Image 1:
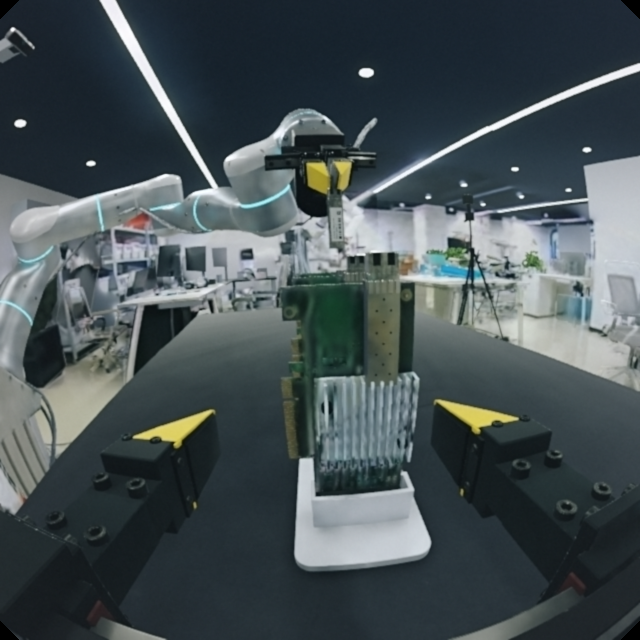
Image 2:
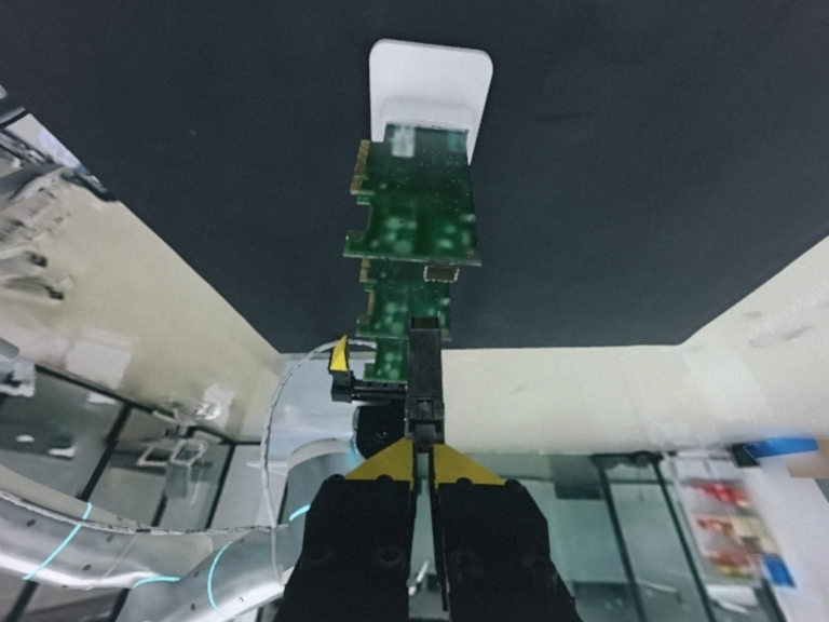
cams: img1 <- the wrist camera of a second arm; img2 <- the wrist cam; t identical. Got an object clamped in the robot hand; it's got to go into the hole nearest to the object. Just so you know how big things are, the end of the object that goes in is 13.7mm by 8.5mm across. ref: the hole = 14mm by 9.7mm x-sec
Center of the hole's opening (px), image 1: (344, 269)
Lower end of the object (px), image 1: (337, 248)
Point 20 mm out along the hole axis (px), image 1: (343, 248)
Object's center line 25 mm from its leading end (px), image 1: (335, 222)
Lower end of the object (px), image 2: (425, 315)
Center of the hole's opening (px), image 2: (441, 273)
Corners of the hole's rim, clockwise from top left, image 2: (427, 266), (457, 268), (453, 281), (425, 279)
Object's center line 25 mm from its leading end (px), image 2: (425, 365)
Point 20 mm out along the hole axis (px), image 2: (442, 309)
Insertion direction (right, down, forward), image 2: [0.03, -0.83, 0.55]
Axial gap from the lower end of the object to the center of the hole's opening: 19.9 mm
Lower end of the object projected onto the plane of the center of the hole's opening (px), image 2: (425, 281)
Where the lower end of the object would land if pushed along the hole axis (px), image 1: (337, 270)
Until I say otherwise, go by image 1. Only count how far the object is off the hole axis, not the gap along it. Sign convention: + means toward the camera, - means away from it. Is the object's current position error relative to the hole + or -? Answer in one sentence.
The error is +.
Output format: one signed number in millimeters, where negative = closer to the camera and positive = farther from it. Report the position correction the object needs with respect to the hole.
6.7
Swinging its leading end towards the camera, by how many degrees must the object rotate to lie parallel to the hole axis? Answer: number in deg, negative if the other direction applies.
-4
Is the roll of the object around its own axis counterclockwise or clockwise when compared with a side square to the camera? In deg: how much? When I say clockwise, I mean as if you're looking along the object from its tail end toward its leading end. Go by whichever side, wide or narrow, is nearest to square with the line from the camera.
Unclear from this view: probably between 14 deg clockwise and 18 deg counterclockwise. I'd look again from closer, or from another side.
